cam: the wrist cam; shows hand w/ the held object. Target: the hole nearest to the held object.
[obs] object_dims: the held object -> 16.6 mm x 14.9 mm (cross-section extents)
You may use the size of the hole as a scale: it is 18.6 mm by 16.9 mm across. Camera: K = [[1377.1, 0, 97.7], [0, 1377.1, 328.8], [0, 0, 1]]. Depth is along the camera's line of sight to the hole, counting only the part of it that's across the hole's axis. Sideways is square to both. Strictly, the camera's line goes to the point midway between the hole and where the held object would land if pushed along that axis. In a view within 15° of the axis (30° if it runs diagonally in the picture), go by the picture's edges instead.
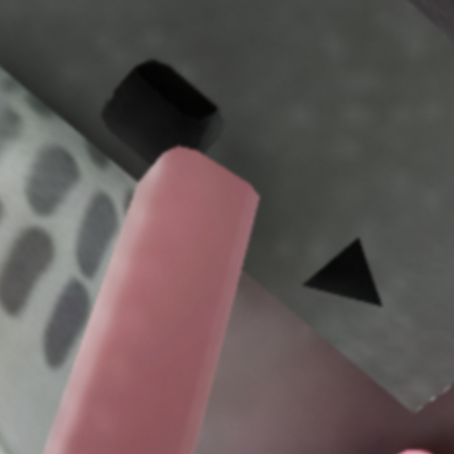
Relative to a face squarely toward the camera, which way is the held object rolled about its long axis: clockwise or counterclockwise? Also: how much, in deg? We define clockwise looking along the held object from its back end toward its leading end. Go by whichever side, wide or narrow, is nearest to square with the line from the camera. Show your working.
Across its leading end, its midline runs from (150, 168) to (241, 225)
Square to the camera, that would run from (143, 181) to (249, 212)
So it's rolled about 20° clockwise
Answer: 20° clockwise
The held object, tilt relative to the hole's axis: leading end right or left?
Left
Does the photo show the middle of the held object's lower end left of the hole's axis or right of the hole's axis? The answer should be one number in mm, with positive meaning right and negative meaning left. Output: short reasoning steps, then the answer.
Leading end at (196, 197), hole at (161, 118)
Gap along the axis ≈ 29.7 mm
Pushed straight in, it lands at (235, 110)
Its miss has a component of 62.2 px right
Scale that way ≈ 5.92 px/mm
Offset = 62.2 / 5.92 = 10.5 mm
Answer: 10.5
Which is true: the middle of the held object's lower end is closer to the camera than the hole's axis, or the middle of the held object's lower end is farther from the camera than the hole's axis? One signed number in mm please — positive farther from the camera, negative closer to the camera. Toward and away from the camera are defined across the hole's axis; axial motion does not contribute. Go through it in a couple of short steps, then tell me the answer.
Leading end at (196, 197), hole at (161, 118)
Gap along the axis ≈ 29.7 mm
Pushed straight in, it lands at (235, 110)
Its miss has a component of 39.7 px closer to the camera
Scale that way ≈ 5.27 px/mm
Offset = 39.7 / 5.27 = 7.5 mm
Answer: -7.5
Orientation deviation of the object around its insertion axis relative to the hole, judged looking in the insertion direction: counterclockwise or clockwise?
counterclockwise
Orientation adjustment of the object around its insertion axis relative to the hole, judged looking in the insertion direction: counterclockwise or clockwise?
clockwise
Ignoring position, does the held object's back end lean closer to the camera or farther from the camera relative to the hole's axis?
Farther
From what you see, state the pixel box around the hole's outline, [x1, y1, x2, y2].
[103, 59, 222, 175]
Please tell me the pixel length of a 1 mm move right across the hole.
5.9
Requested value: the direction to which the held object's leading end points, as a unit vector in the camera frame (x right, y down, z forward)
[0.24, -0.70, 0.67]
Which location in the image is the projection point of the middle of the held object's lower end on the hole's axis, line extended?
(116, 203)
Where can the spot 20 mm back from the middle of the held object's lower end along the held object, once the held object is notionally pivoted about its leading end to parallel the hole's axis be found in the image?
(165, 266)
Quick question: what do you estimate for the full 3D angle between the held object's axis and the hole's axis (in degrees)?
10
